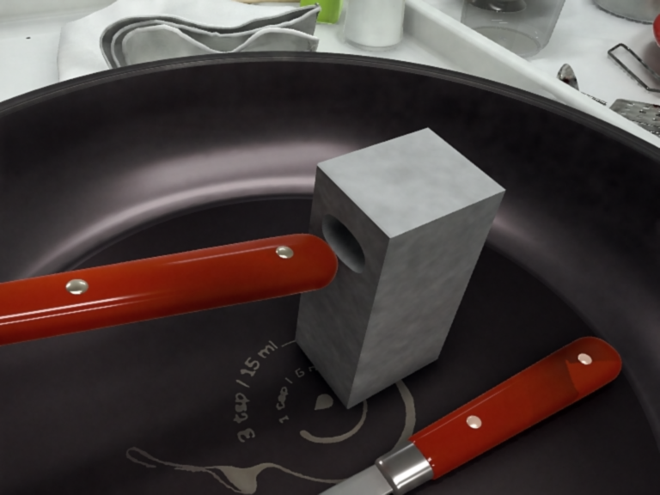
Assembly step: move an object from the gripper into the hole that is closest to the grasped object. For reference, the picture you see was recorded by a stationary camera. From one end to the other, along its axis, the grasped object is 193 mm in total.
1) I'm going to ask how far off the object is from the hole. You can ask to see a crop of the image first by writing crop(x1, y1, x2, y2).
crop(80, 140, 360, 420)
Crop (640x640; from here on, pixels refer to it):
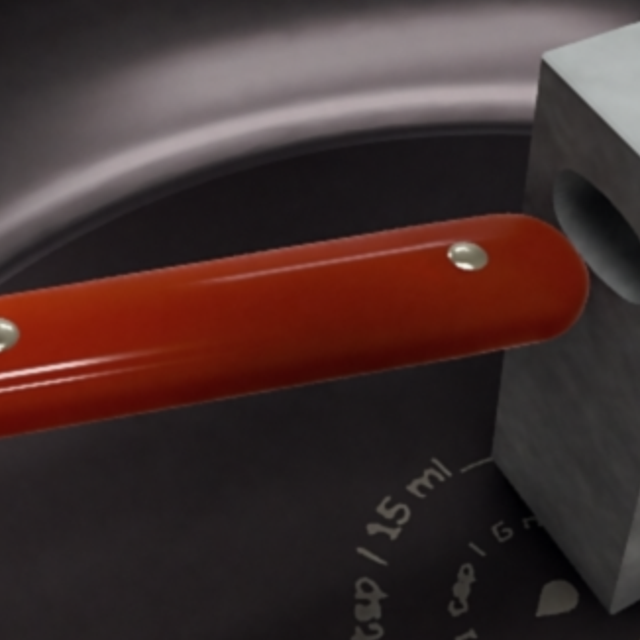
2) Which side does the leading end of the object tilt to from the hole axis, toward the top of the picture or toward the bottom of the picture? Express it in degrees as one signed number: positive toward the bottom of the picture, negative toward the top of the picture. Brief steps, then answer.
Leading end at [578, 265]
50 mm back along its center line: [163, 345]
If it were straight, that would be at [185, 428]
The difference has a component of 84.1 px toward the top of the picture
At about 9.67 px/mm, that's 84.1 / 9.67 = 8.7 mm
Its tail end leans asin(8.7 / 50) = 10° that way, so its leading end points toward the bottom of the picture
Answer: 10
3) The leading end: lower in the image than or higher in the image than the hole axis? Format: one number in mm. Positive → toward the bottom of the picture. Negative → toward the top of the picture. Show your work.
Leading end at [578, 265], hole at [600, 235]
Gap along the axis ≈ 2.6 mm
Pushed straight in, it lands at [596, 258]
Its miss has a component of 19.4 px toward the bottom of the picture
Scale that way ≈ 8.32 px/mm
Offset = 19.4 / 8.32 = 2.3 mm
Answer: 2.3
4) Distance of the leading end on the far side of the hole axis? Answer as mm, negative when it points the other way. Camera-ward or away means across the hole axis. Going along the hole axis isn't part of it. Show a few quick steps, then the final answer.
Leading end at [578, 265], hole at [600, 235]
Gap along the axis ≈ 2.6 mm
Pushed straight in, it lands at [596, 258]
Its miss has a component of 12.4 px further from the camera
Scale that way ≈ 4.04 px/mm
Offset = 12.4 / 4.04 = 3.1 mm
Answer: 3.1
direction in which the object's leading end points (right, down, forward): [0.86, -0.16, 0.49]
